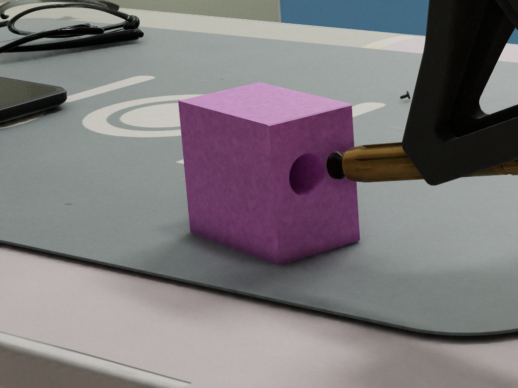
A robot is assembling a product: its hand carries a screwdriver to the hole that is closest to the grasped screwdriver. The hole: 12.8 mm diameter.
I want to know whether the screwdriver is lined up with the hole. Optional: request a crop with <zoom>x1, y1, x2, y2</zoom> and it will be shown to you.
<zoom>240, 30, 420, 210</zoom>
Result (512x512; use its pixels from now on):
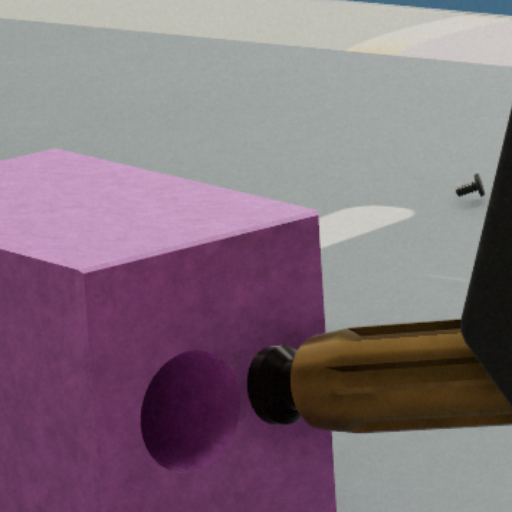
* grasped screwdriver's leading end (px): (272, 385)
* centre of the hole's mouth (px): (190, 411)
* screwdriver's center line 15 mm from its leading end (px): (383, 378)
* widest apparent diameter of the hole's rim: 124 px
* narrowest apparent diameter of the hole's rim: 97 px
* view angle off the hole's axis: 39°
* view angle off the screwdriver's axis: 47°
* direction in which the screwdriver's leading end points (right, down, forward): [-0.69, 0.04, 0.72]
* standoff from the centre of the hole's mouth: 12.2 mm
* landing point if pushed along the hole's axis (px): (198, 364)
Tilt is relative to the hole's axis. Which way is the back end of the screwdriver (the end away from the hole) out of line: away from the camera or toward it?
Away from the camera
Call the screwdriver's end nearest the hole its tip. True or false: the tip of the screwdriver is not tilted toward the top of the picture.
True
